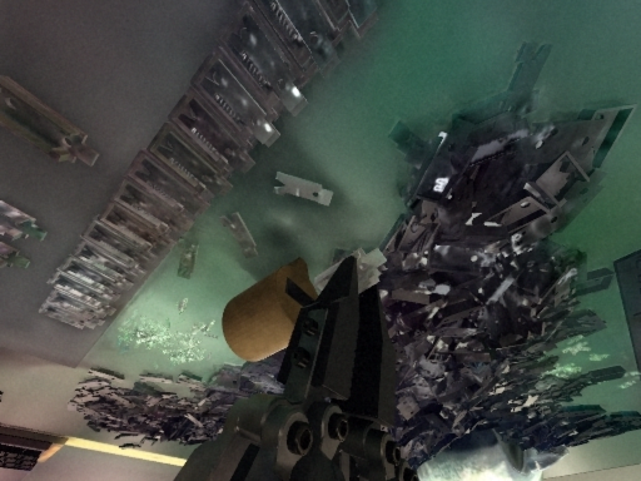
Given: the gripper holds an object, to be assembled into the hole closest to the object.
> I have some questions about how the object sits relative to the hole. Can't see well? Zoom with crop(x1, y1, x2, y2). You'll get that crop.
crop(270, 200, 450, 380)
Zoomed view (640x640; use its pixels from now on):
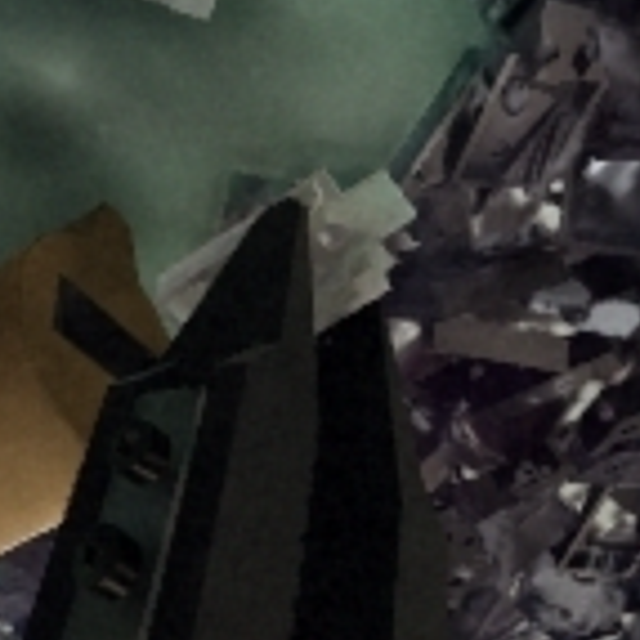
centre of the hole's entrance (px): [111, 345]
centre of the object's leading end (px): [190, 332]
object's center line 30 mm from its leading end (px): [356, 228]
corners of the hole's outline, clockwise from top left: [67, 282], [154, 357], [154, 406], [60, 330]
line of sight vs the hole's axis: 60 degrees
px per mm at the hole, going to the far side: 3.2
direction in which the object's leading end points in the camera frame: [-0.79, 0.56, 0.27]
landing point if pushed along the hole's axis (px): [121, 369]
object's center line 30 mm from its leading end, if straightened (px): [361, 238]
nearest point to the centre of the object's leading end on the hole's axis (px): [178, 306]
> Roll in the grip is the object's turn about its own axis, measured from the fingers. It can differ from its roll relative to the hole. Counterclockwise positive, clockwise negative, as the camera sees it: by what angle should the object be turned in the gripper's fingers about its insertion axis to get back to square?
11°
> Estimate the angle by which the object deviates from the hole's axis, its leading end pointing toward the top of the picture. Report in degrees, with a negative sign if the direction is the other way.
-3
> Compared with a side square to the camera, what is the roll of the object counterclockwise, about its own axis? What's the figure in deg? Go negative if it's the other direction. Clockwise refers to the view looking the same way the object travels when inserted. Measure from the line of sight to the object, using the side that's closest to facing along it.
+29
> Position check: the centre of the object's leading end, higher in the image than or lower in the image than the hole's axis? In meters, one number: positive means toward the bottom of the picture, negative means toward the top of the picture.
+0.0042
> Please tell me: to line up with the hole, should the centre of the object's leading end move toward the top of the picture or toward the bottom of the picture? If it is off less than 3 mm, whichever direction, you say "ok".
up
